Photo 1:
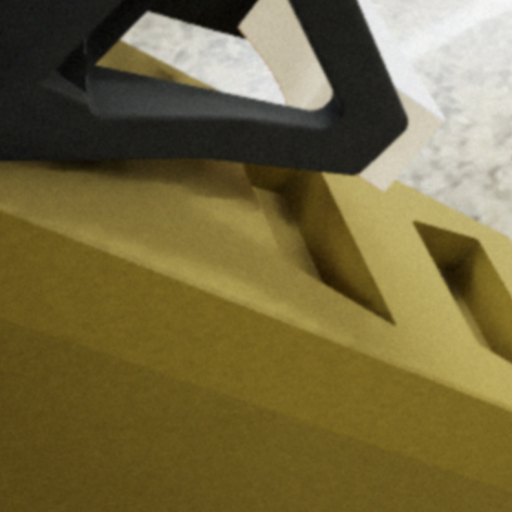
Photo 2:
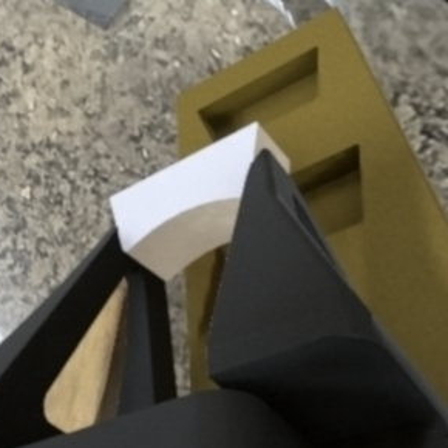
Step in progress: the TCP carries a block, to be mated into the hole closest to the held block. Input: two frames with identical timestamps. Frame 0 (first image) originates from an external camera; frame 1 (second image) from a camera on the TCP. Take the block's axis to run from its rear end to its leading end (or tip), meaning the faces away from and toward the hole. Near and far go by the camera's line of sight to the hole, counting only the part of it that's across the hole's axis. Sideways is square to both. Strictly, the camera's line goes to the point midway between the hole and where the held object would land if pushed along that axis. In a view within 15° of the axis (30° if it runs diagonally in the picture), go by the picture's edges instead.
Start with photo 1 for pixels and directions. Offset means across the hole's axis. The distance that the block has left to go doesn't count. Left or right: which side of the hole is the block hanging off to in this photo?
left
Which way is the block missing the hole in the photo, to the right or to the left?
It's missing it to the left.
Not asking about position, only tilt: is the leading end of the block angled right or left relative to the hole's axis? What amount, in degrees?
Right, 1°
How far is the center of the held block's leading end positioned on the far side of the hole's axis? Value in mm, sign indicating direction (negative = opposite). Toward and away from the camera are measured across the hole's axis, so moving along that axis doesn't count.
7.2
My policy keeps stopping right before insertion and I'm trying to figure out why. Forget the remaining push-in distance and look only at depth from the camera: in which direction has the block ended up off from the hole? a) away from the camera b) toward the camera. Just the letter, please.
a
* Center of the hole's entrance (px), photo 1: x=305, y=215
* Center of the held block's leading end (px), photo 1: x=304, y=98
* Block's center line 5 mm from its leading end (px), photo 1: x=319, y=78
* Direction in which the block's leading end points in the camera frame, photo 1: [-0.63, 0.71, 0.32]
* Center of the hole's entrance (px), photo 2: x=286, y=212
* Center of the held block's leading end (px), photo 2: x=218, y=225
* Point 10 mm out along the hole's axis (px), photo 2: x=269, y=194
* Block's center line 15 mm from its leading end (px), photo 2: x=187, y=197
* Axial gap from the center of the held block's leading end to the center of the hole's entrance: 15.4 mm
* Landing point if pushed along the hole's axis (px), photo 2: x=246, y=251
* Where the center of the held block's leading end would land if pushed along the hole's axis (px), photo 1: x=255, y=156
